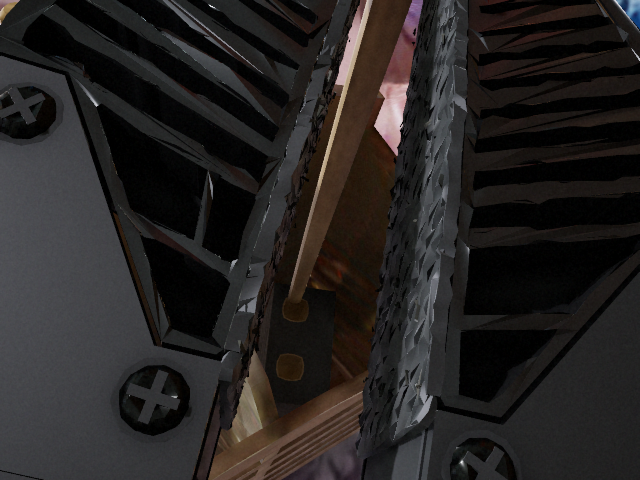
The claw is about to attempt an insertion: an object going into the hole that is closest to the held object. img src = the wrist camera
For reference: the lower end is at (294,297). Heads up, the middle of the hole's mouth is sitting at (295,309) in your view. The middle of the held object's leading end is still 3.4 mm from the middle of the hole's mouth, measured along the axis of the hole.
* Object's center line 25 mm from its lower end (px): (300,279)
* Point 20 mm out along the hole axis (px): (304,288)
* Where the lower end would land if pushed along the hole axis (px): (293,300)
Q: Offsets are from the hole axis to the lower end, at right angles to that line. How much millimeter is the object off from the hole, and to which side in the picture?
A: 2.0 mm to the left
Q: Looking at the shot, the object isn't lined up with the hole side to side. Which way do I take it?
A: Right
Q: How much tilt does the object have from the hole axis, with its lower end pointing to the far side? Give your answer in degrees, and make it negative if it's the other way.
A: 10
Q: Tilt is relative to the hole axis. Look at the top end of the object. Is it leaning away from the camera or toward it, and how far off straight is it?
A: Toward the camera, 10 degrees
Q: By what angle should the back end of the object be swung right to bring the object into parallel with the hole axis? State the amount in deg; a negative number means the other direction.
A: 1
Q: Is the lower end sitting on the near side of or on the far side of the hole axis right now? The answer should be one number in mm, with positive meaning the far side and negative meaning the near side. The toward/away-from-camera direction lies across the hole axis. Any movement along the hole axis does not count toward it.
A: 3.0
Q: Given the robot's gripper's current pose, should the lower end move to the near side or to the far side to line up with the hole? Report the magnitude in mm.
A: 3.0 mm to the near side
